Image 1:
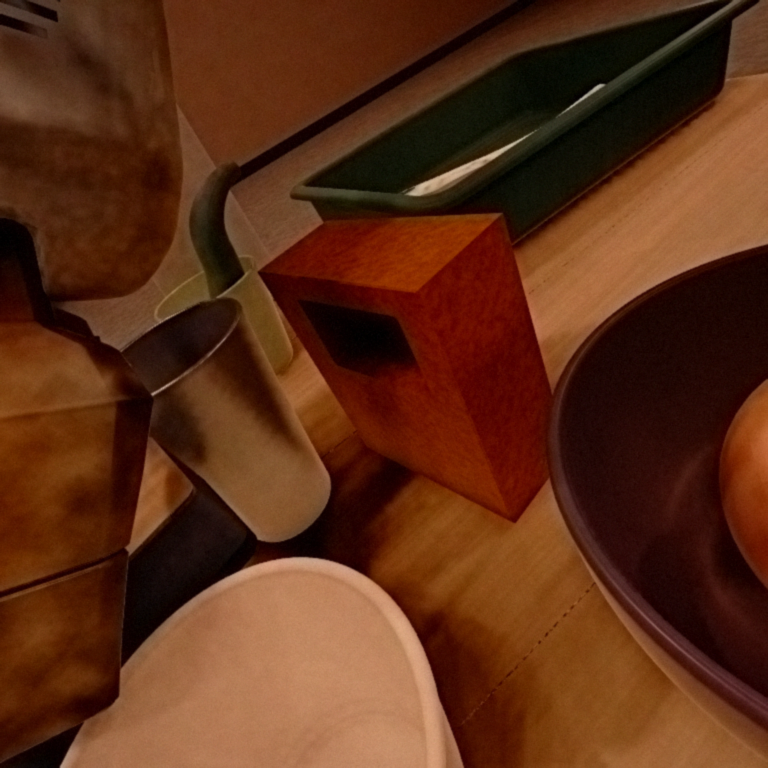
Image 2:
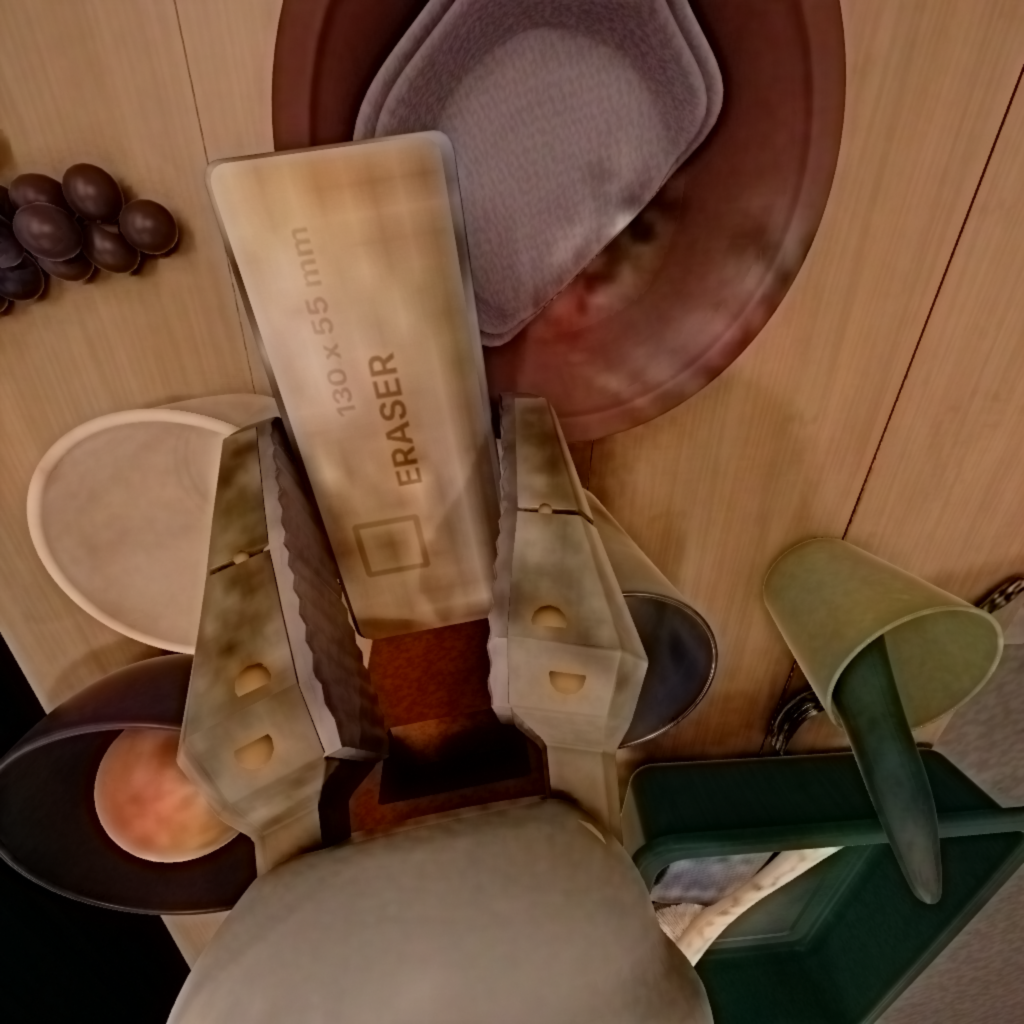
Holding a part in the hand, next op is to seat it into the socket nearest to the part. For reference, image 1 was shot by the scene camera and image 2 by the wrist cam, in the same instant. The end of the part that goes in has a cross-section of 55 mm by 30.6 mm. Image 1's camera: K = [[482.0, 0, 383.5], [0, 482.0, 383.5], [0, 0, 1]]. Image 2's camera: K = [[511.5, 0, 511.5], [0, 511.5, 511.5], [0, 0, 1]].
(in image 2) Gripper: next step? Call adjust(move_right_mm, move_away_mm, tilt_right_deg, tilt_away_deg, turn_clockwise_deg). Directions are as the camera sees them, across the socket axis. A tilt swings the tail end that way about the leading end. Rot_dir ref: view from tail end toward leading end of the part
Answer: adjust(-11.4, -2.3, -2, -5, 1)
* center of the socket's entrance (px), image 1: [360, 345]
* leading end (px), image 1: [201, 483]
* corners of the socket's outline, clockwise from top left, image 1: [296, 298], [396, 316], [434, 398], [336, 365]
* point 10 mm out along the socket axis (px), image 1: [341, 362]
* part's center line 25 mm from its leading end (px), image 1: [142, 543]
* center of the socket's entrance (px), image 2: [454, 750]
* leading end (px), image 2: [443, 601]
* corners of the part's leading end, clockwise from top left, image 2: [373, 592], [512, 566], [523, 611], [361, 642]
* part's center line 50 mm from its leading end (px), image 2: [411, 467]
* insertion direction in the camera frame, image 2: [0.15, 0.87, 0.48]
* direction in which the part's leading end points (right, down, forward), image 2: [0.14, 0.91, 0.40]
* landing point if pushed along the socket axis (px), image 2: [479, 735]
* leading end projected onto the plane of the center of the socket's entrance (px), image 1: [348, 349]

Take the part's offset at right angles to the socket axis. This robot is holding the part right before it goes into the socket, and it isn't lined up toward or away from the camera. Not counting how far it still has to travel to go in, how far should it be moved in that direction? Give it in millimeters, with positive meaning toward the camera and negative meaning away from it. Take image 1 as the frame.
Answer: +11.5 mm

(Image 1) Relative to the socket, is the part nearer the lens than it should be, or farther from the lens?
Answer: Farther
